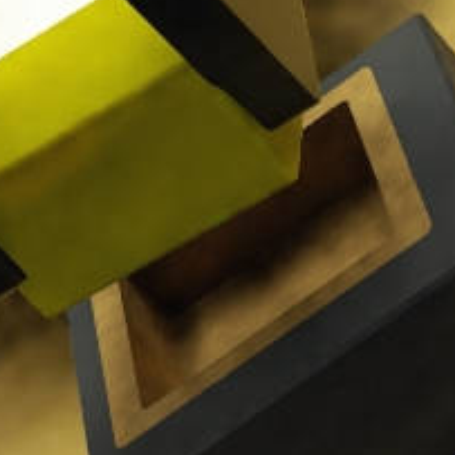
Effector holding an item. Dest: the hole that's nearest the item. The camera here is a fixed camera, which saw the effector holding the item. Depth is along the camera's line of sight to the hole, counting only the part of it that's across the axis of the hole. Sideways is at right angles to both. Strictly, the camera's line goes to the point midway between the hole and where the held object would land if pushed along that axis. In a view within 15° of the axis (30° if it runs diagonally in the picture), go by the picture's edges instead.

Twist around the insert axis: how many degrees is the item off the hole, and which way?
12°, clockwise
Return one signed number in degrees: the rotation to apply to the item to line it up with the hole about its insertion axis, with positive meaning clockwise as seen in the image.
-12
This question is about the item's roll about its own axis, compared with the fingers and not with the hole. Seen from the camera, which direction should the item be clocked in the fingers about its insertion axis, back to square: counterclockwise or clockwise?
counterclockwise
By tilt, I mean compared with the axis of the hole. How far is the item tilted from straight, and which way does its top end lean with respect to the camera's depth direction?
5 degrees, top end away from the camera
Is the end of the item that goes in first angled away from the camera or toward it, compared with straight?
toward
